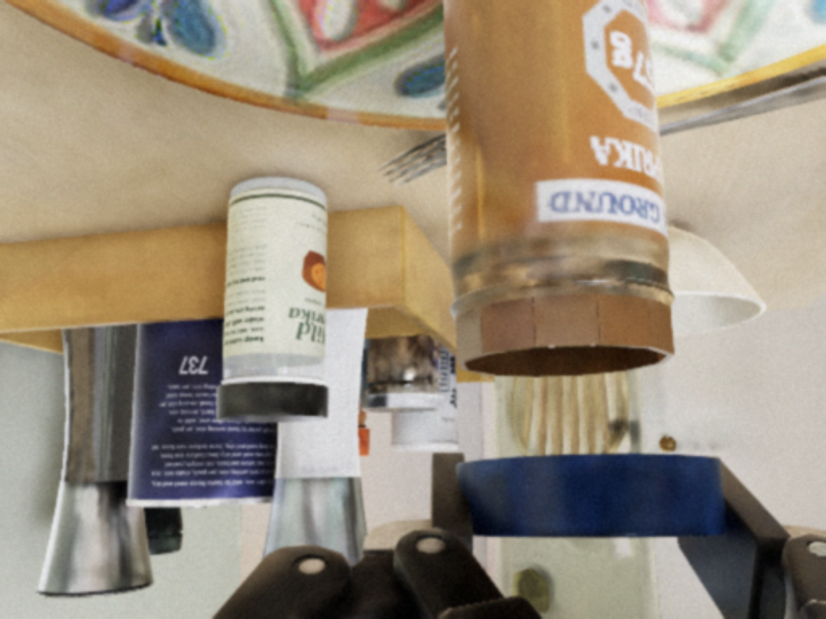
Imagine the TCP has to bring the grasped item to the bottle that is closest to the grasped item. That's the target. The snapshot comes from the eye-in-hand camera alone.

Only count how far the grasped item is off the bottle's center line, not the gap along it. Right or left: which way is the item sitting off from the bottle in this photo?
right
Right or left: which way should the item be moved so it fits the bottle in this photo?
left
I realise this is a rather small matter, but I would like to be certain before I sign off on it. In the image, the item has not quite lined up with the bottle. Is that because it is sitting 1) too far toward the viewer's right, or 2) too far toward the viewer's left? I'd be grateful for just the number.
1
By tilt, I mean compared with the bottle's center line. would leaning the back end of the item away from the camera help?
yes
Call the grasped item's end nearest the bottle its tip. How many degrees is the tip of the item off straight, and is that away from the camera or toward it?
3°, away from the camera
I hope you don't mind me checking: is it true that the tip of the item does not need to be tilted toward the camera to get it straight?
No
